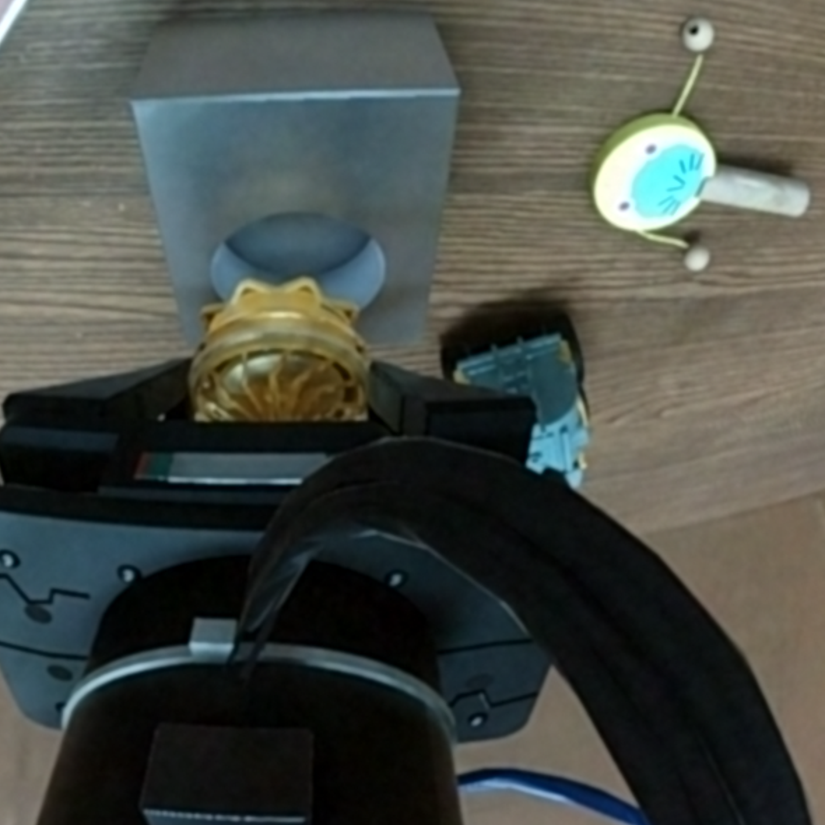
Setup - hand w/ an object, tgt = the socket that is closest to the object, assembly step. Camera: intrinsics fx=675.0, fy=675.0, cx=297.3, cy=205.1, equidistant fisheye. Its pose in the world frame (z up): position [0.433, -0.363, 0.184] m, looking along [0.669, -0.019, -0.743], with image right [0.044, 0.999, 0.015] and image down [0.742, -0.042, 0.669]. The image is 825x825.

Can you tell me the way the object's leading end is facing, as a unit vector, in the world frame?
[0.09, 0.00, -1.00]
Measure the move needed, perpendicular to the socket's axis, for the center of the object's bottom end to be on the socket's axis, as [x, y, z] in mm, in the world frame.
[-9.4, 5.9, 0.0]
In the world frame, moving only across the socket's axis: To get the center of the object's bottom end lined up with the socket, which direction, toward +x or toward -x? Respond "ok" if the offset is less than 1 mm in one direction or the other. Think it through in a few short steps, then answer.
Move to the right ≈ 5.5 mm, along [0.05, 1.00, 0.00]
Move further from the camera ≈ -9.7 mm, along [1.00, -0.05, 0.00]
x: 5.5 × 0.05 + -9.7 × 1.0 = -9.4 mm
=> -x
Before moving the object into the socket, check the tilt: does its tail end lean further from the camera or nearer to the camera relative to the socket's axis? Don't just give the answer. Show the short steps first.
Leading end at (280, 336)
30 mm back along its center line: (280, 418)
If it were straight, that would be at (280, 423)
The difference has a component of 4.9 px nearer to the camera
At about 1.8 px/mm, that's 4.9 / 1.8 = 2.7 mm
Its tail end leans asin(2.7 / 30) = 5° that way, so its leading end points further from the camera
=> nearer
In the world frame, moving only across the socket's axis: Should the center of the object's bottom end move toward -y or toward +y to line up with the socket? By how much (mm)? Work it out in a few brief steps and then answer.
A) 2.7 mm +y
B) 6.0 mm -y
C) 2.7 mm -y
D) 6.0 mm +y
Move to the right ≈ 5.5 mm, along [0.05, 1.00, 0.00]
Move further from the camera ≈ -9.7 mm, along [1.00, -0.05, 0.00]
y: 5.5 × 1.0 + -9.7 × -0.05 = 6.0 mm
=> D
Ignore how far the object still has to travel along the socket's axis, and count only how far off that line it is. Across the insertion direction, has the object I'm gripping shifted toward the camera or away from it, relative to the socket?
It has shifted away from the camera.
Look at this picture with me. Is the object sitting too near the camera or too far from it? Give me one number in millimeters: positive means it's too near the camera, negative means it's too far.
-9.7 mm
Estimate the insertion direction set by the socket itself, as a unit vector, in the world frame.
[0.00, 0.00, -1.00]
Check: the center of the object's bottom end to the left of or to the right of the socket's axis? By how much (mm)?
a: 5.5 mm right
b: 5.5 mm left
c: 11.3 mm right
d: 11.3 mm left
b
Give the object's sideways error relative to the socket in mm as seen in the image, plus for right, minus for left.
-5.5 mm
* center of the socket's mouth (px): (298, 275)
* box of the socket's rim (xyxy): [211, 211, 384, 328]
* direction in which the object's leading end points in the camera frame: [-0.01, -0.60, 0.80]
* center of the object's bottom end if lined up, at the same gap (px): (299, 316)
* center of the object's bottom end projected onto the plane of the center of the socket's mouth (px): (280, 296)
